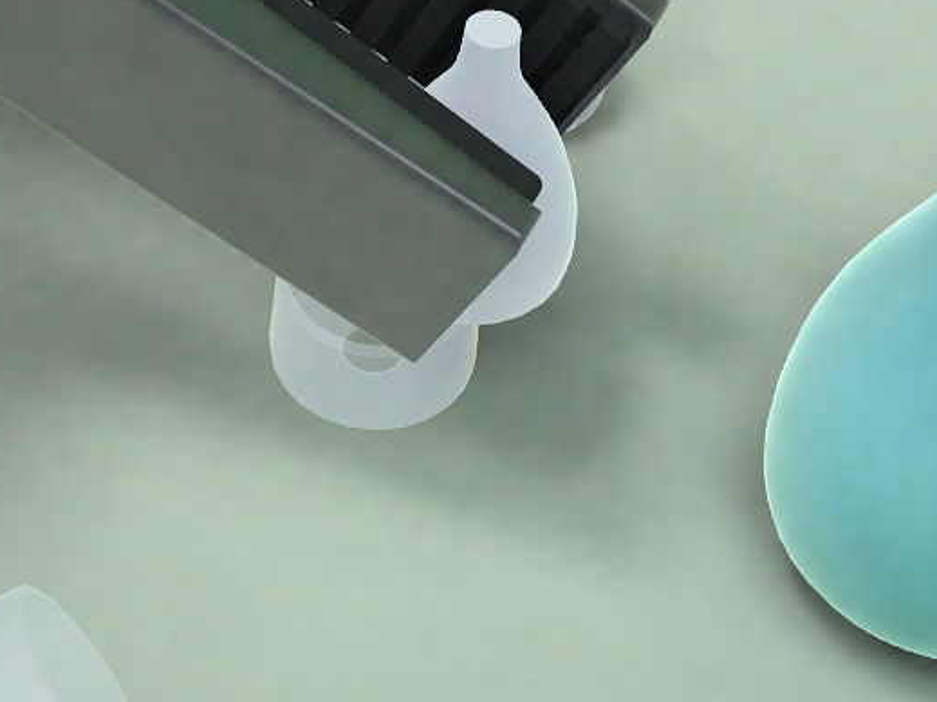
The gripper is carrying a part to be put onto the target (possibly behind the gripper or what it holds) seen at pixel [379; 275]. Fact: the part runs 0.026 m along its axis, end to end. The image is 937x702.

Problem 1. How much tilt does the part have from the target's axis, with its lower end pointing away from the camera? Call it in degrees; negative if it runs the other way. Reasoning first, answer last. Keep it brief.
Lower end at (462, 244)
20 mm back along its center line: (485, 84)
If it were straight, that would be at (484, 86)
The difference has a component of 2.3 px away from the camera
At about 8.43 px/mm, that's 2.3 / 8.43 = 0.3 mm
Its upper end leans asin(0.3 / 20) = 1° that way, so its lower end points towards the camera
Answer: -1

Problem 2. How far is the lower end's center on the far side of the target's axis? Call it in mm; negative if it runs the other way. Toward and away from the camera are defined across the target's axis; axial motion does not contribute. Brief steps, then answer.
Lower end at (462, 244), target at (379, 275)
Gap along the axis ≈ 6.9 mm
Pushed straight on, it lands at (456, 293)
Its miss has a component of 9.4 px towards the camera
Scale that way ≈ 8.14 px/mm
Offset = 9.4 / 8.14 = 1.2 mm
Answer: -1.2

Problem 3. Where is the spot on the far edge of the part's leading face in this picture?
(470, 166)

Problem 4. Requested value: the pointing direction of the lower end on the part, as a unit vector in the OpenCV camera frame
[-0.08, 0.60, 0.79]

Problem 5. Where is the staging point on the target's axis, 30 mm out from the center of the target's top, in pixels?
(401, 39)

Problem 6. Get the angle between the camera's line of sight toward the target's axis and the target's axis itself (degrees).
41°

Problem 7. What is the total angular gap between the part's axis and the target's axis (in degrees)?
1°
